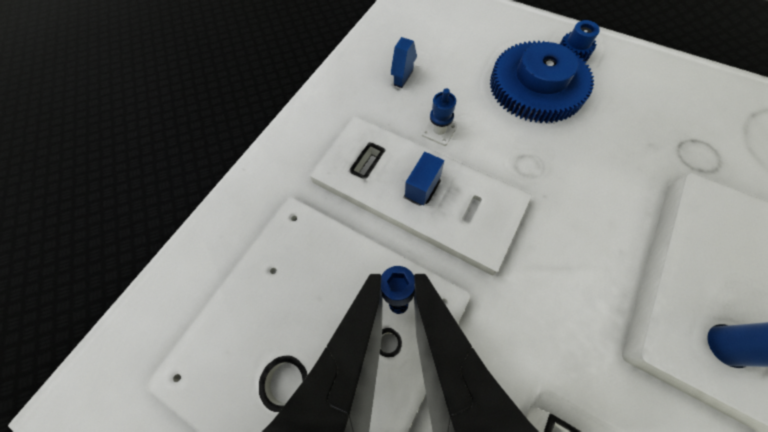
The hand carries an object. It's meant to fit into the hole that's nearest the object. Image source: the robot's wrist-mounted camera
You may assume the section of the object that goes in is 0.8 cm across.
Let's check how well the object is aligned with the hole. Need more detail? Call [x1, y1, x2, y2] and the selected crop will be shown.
[310, 260, 460, 410]
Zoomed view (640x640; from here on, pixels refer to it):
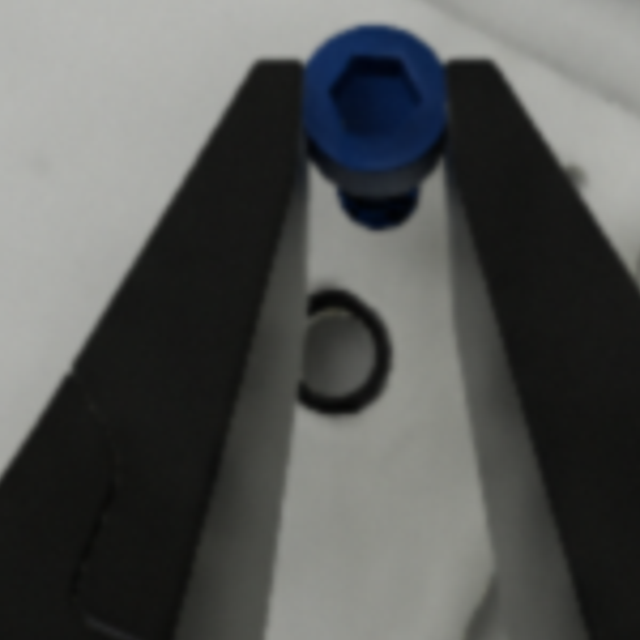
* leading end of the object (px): (378, 190)
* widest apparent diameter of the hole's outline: 88 px
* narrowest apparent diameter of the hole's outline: 81 px
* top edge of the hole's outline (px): (333, 308)
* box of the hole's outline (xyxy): [293, 309, 374, 396]
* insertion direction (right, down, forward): [0.04, 0.40, 0.92]
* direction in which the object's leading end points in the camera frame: [0.05, 0.52, 0.85]
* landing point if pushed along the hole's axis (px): (378, 216)

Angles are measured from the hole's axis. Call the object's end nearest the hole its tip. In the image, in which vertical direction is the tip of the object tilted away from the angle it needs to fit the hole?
Down

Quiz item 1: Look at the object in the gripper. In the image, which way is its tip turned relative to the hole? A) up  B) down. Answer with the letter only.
B

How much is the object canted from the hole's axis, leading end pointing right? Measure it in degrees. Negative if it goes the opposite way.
1

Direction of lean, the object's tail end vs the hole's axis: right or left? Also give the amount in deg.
1 deg left

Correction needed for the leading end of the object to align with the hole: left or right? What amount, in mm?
5.1 mm left

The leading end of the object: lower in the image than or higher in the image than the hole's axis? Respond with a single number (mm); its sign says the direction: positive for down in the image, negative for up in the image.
-14.2

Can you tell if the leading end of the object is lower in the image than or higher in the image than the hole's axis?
higher
